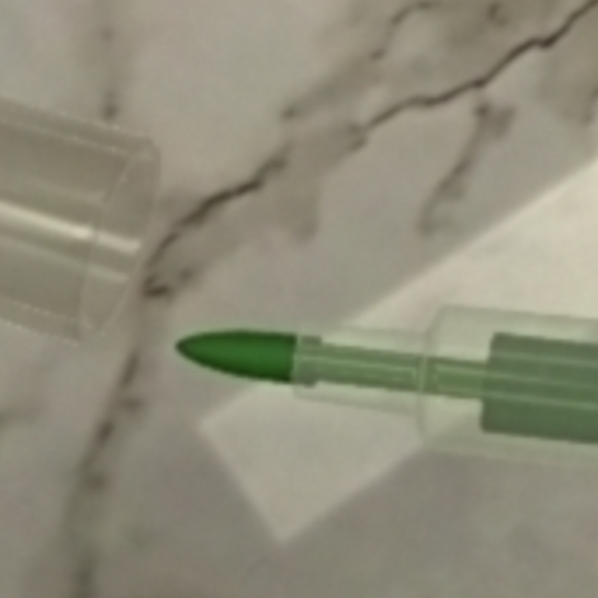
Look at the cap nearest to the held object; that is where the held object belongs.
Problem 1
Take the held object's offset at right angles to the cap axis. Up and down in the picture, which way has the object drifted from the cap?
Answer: Down
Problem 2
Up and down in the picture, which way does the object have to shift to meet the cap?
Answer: Up
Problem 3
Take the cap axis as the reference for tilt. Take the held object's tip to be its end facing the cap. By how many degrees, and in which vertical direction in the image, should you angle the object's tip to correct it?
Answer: 10° up
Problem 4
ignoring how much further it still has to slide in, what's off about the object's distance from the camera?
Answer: it's too far
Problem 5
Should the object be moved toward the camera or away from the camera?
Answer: toward the camera
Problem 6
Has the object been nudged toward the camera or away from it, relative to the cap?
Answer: Away from it
